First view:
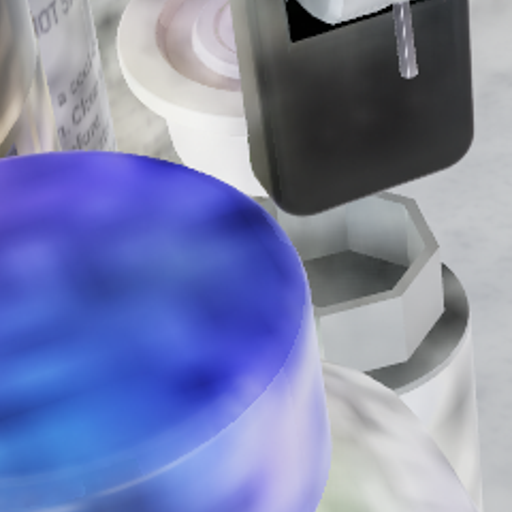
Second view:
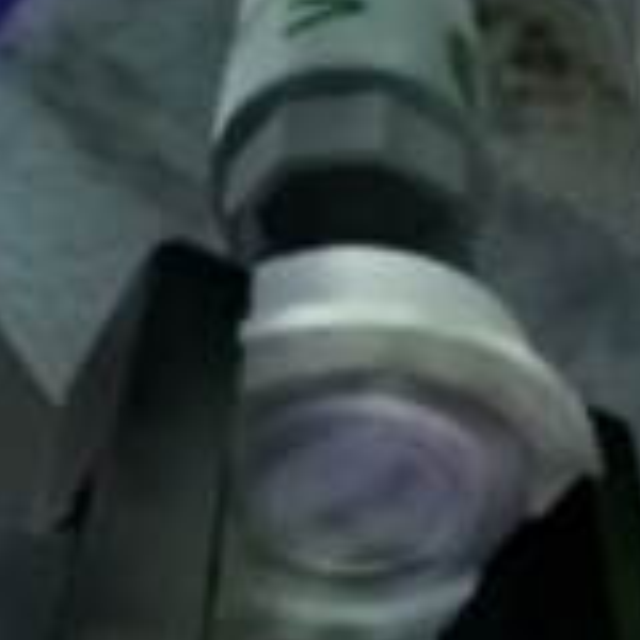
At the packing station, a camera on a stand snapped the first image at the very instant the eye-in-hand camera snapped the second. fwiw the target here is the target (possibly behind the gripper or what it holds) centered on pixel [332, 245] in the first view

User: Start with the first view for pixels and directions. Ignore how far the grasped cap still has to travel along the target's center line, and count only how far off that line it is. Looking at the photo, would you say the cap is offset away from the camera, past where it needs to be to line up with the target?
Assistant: No
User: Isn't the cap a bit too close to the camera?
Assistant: Yes
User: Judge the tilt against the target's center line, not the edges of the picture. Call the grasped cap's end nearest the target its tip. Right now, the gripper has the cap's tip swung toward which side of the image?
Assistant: Right
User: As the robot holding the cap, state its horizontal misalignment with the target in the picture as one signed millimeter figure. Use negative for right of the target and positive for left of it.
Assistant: +1 mm
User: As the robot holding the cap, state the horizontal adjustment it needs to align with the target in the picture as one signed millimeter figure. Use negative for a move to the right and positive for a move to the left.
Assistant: -1 mm
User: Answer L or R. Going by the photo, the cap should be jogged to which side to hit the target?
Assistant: R
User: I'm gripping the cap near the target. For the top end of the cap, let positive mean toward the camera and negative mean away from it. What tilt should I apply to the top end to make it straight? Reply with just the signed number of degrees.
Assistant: -2
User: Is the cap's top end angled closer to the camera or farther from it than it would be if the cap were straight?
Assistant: It's angled closer to the camera.
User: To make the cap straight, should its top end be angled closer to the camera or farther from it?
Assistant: It should be angled farther from the camera.
